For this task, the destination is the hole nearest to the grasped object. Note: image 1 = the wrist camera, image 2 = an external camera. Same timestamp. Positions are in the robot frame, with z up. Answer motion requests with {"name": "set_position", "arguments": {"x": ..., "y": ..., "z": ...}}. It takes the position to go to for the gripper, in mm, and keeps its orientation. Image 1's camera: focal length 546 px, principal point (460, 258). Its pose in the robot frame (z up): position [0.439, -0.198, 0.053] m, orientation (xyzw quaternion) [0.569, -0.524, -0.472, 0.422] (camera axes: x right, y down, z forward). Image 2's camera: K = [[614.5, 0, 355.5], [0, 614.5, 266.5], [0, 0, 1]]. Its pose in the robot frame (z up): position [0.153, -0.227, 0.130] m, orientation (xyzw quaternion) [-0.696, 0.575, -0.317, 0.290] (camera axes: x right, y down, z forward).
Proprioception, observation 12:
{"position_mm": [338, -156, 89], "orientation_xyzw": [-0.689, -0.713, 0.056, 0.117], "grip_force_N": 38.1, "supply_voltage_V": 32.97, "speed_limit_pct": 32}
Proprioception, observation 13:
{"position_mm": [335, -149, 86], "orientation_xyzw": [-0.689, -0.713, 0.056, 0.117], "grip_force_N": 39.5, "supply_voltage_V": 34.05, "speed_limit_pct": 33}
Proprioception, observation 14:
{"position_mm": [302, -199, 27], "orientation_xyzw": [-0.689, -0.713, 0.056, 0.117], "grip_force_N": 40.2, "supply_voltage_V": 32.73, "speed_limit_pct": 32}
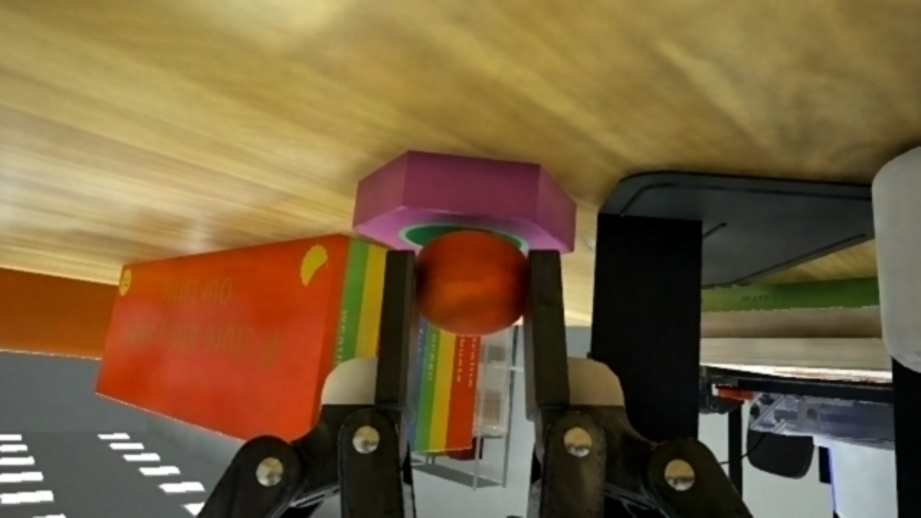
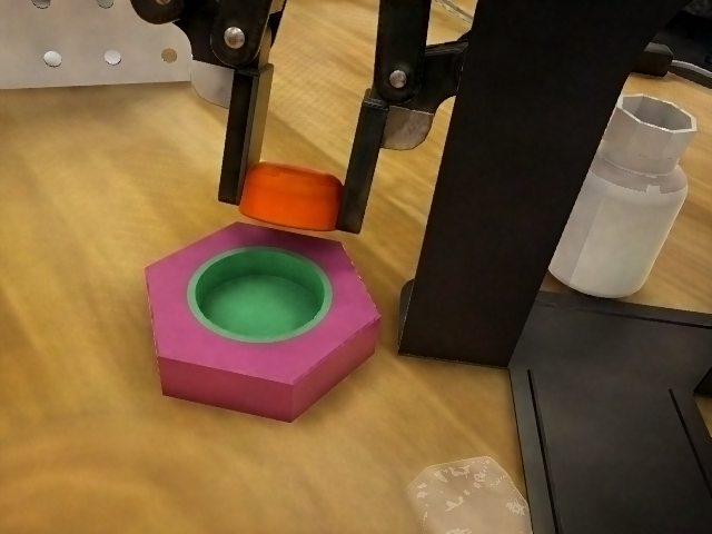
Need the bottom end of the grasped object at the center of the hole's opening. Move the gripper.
{"name": "set_position", "arguments": {"x": 283, "y": -196, "z": 16}}
